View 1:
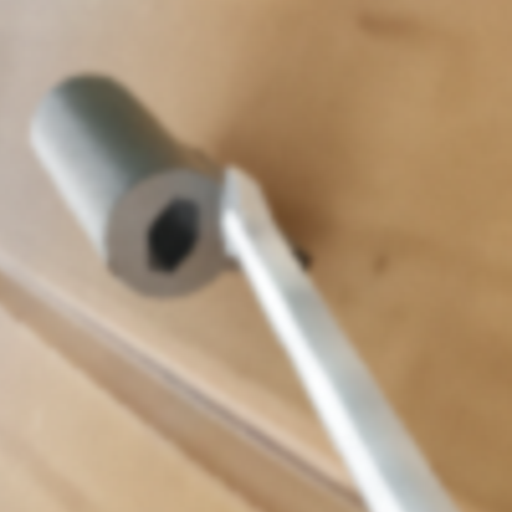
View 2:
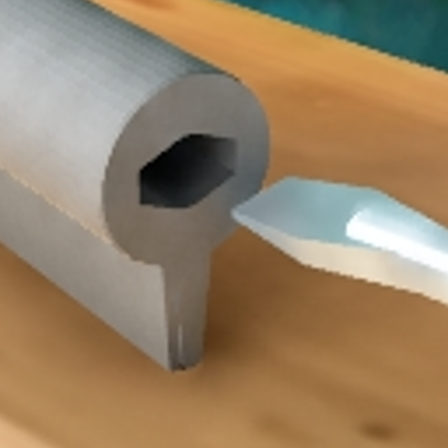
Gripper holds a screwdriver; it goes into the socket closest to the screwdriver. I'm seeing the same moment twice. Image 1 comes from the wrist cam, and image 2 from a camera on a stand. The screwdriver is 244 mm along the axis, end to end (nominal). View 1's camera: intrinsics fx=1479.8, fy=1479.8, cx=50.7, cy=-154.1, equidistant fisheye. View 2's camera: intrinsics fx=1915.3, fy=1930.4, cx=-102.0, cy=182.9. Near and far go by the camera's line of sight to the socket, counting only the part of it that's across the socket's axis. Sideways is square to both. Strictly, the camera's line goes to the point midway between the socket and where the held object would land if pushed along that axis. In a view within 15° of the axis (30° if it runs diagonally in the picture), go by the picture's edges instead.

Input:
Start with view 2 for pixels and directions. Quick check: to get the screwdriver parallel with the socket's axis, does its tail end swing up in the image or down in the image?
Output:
Down
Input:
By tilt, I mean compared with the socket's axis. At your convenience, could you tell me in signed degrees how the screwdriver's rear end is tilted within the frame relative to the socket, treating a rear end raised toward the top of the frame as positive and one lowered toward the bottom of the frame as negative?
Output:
+7°
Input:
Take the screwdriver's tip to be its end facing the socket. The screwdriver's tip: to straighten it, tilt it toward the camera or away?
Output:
Toward, by 6°.
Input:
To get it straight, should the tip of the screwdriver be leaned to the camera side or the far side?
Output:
Lean it 6° to the camera side.
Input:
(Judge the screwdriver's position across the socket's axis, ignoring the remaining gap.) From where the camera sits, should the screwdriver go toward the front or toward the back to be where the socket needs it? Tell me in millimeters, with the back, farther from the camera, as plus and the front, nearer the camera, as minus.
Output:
-9.7 mm
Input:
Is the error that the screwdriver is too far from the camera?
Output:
Yes
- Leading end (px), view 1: (226, 191)
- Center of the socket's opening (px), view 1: (172, 235)
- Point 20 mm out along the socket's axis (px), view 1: (215, 288)
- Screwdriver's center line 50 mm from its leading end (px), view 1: (299, 316)
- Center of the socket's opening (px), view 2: (188, 171)
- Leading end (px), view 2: (260, 197)
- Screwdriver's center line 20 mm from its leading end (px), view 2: (398, 248)
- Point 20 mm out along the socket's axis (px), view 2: (324, 255)
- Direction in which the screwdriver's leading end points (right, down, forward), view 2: [-0.44, -0.22, 0.87]
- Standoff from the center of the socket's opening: 0.3 mm
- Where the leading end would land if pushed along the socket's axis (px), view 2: (258, 196)
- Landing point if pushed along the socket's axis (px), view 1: (226, 190)
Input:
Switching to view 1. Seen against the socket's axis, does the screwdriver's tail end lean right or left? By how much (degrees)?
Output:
Left, 9°
